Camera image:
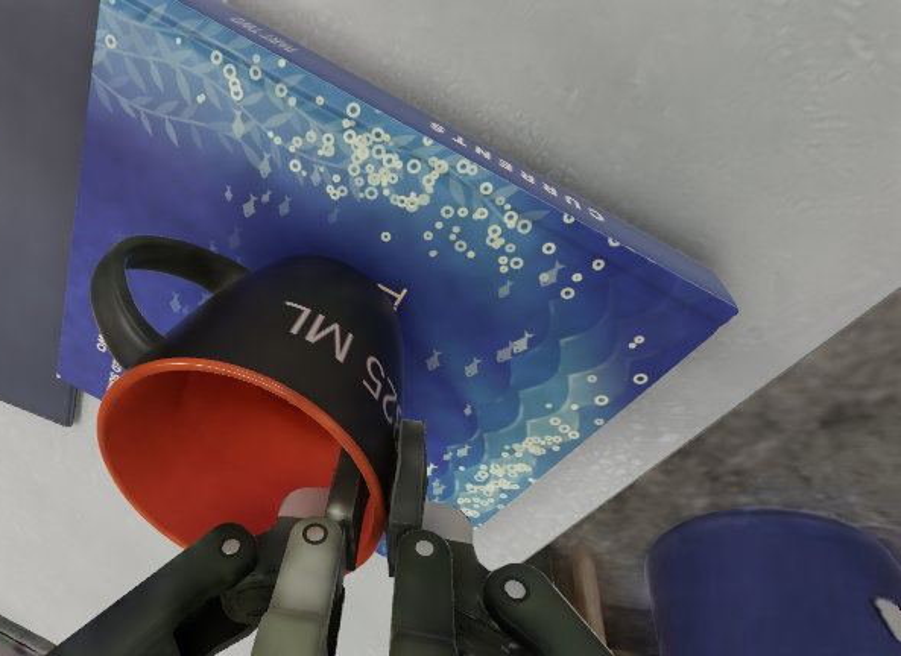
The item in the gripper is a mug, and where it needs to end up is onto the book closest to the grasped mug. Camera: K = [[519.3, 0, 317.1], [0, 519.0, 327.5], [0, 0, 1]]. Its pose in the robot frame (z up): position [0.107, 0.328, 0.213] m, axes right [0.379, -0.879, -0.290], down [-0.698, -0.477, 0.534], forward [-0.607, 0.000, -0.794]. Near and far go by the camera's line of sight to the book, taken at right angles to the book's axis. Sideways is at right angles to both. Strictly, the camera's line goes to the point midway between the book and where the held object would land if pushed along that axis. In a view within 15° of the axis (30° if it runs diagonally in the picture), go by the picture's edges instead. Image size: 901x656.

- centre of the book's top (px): [304, 354]
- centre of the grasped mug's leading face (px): [317, 331]

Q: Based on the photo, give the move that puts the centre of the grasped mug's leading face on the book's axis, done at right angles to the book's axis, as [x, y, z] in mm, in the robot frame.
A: [-18.8, 0.4, 0.0]

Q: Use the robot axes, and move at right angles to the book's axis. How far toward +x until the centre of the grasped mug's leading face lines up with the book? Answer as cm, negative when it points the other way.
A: -1.88

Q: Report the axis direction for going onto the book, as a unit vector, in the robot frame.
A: [0.00, 0.00, -1.00]
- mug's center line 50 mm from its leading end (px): [275, 408]

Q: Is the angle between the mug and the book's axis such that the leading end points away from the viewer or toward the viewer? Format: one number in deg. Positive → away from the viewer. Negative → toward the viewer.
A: 1

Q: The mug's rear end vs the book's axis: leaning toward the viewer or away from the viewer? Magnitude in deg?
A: toward, 1°

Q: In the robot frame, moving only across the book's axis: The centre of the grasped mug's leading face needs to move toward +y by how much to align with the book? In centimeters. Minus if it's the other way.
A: 0.04
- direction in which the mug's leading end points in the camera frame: [0.29, -0.52, 0.80]

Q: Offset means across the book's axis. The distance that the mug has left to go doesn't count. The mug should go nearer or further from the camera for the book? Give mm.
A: Further, 18.8 mm.

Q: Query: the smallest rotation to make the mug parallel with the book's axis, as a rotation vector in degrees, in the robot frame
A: [0, -1, 0]
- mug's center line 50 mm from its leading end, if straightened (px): [275, 409]
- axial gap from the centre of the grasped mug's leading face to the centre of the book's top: 0.46 cm
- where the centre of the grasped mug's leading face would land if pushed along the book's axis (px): [320, 325]
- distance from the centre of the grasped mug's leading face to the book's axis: 1.88 cm
